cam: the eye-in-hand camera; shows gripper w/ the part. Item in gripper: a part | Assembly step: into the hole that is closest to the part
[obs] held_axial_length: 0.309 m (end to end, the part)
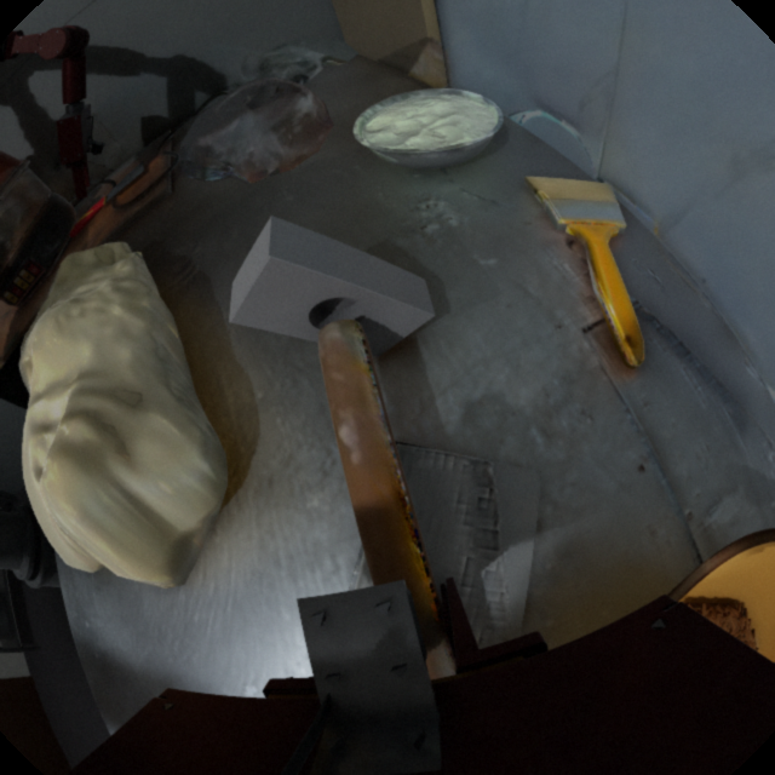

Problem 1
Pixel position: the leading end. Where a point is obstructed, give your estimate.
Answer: [339, 329]

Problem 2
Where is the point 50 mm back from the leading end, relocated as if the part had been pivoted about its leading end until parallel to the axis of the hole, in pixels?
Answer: [350, 414]

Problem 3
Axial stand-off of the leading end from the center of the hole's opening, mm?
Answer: 6.8 mm

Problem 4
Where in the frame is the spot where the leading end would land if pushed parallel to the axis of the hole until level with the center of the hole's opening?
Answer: [338, 319]

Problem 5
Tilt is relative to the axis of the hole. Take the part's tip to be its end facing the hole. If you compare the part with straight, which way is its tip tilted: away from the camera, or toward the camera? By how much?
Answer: Toward the camera, 2 degrees

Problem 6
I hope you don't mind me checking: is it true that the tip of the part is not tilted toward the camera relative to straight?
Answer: No

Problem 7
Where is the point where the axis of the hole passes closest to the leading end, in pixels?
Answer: [338, 325]

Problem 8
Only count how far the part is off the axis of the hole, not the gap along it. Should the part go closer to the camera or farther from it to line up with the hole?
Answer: Closer

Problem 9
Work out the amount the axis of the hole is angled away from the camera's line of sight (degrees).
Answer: 55°

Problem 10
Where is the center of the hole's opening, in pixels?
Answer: [337, 315]

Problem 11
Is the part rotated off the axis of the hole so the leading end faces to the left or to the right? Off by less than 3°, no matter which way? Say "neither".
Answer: left

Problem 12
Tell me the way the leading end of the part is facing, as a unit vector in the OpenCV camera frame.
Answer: [-0.26, -0.90, 0.34]

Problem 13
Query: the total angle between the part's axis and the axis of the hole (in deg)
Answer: 6°
